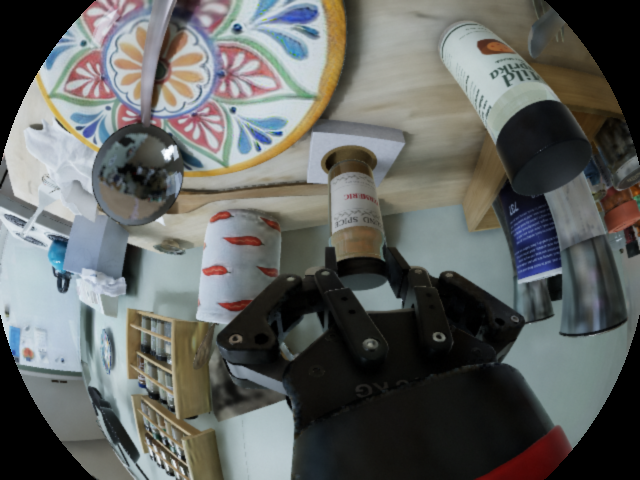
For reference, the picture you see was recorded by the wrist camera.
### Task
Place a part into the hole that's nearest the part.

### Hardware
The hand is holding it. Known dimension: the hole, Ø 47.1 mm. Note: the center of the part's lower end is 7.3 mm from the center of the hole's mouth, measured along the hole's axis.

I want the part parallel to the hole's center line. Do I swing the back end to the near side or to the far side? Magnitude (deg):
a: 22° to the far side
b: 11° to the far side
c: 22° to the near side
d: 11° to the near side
b

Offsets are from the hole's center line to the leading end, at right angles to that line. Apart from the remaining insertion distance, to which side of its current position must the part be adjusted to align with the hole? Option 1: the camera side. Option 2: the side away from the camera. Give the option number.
1

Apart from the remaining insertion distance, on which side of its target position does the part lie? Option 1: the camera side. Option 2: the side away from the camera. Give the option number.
2
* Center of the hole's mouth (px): (349, 163)
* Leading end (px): (350, 174)
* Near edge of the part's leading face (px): (348, 158)
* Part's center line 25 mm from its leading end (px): (352, 193)
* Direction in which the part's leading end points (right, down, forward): [0.01, -0.87, 0.49]
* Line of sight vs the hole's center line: 53°
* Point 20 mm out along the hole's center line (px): (350, 180)
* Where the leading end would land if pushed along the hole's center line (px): (349, 169)
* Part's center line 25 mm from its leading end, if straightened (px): (352, 196)
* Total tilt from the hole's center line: 11°
